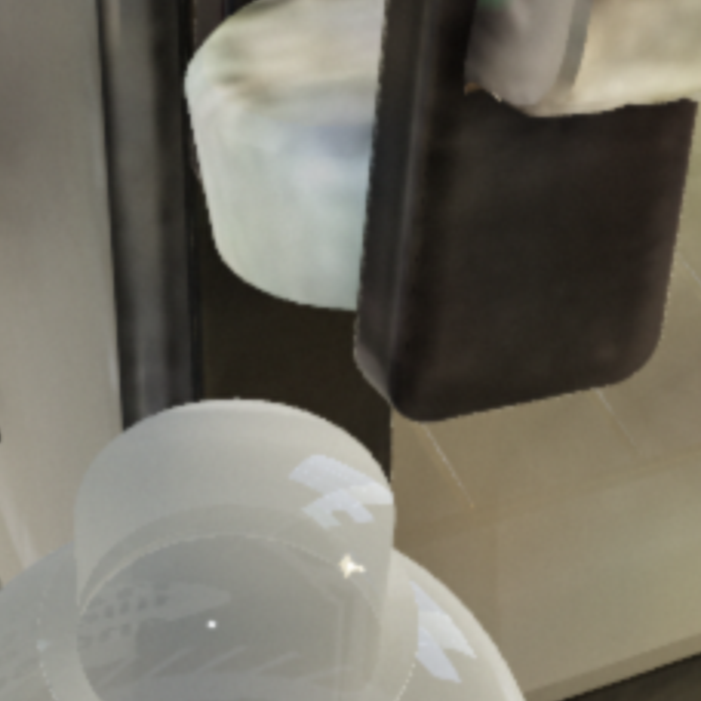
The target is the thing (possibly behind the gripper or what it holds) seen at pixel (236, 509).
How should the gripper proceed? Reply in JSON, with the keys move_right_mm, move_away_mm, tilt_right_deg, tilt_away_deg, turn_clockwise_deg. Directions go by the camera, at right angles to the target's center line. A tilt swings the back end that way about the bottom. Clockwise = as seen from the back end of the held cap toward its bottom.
{"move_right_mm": -10.1, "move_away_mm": -12.8, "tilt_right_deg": 11, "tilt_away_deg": -8, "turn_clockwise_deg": 0}
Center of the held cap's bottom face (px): [395, 206]
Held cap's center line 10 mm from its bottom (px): [379, 90]
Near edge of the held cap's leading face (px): [387, 310]
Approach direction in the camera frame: [-0.15, 0.74, 0.65]
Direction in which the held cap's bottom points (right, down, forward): [0.05, 0.82, 0.57]
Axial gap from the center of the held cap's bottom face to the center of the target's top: 20.5 mm
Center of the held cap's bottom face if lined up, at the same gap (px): [246, 311]
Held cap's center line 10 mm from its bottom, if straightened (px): [406, 100]
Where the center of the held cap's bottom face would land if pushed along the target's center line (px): [375, 400]
